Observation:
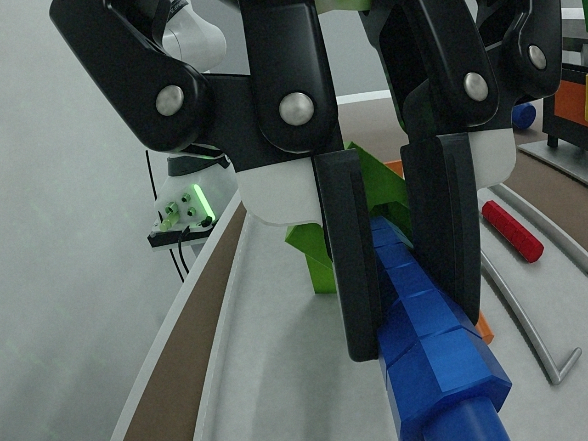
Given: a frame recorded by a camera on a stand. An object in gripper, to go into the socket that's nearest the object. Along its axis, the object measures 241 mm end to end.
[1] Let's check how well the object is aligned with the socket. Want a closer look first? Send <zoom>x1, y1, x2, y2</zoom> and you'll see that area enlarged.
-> <zoom>270, 150, 470, 350</zoom>
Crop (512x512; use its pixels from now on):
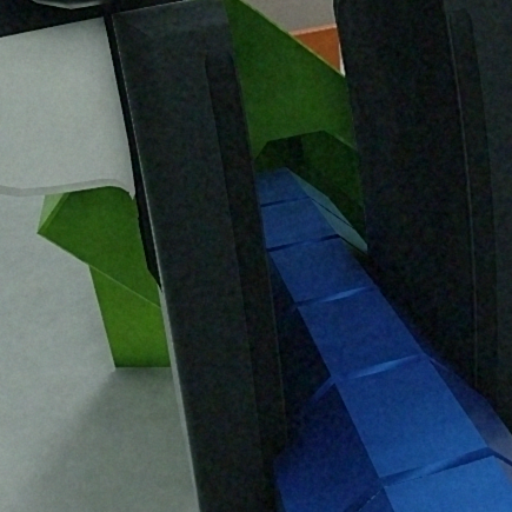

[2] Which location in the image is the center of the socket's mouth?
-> [308, 210]

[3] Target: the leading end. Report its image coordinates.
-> [265, 234]

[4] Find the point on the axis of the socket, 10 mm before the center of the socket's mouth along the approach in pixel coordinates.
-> [334, 238]

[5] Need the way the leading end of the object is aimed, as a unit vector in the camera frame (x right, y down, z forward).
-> [0.04, -0.33, 0.94]

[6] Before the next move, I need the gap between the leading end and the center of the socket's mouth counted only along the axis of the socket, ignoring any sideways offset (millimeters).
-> 1 mm

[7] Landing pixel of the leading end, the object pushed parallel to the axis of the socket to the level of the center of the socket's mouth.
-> [262, 231]

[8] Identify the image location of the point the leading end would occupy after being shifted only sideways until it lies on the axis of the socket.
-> [311, 213]

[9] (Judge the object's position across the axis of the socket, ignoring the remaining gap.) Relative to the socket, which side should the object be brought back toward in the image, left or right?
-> Right

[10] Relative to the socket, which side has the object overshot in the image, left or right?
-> Left

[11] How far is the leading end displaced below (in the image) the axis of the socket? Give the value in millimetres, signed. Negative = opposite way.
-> 3

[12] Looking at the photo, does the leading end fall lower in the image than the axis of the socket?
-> Yes

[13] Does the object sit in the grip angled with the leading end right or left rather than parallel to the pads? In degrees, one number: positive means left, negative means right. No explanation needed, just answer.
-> -1

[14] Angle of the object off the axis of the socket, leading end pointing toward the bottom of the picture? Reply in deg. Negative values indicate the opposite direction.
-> -4
